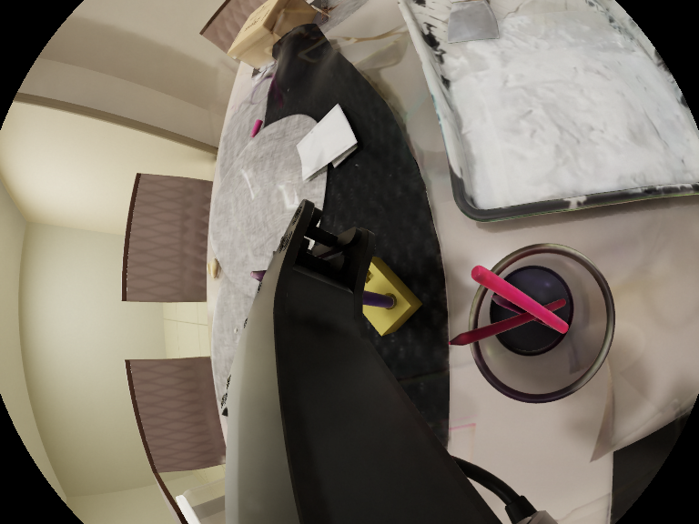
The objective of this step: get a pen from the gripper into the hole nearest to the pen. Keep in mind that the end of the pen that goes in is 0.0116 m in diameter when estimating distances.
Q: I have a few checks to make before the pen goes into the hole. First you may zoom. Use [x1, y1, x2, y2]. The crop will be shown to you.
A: [340, 240, 440, 340]
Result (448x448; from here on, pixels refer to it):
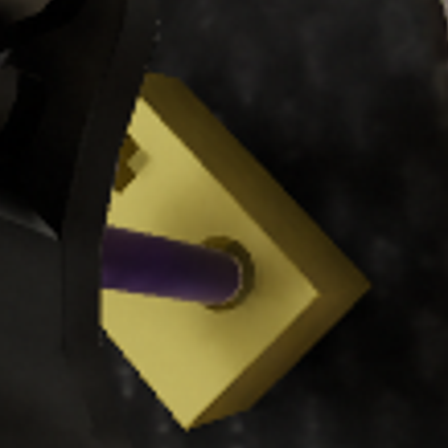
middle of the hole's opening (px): [220, 273]
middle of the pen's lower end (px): [223, 278]
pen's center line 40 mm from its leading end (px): [112, 259]
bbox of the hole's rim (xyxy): [186, 235, 254, 311]
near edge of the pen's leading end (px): [245, 276]
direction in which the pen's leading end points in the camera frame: [0.62, 0.21, 0.76]
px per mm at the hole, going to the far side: 4.3
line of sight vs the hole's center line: 27°
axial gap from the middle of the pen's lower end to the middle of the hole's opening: 3.9 mm
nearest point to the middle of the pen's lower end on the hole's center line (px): [211, 274]
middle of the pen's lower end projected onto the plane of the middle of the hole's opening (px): [231, 277]
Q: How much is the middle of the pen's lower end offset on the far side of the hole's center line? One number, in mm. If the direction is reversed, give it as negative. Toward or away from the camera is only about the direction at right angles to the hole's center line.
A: -2.7
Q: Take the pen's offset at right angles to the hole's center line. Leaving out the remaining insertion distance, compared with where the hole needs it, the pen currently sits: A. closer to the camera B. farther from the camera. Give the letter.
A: A
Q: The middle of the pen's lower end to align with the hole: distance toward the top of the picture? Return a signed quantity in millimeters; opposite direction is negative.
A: 1.0
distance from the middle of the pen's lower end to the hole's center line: 2.9 mm
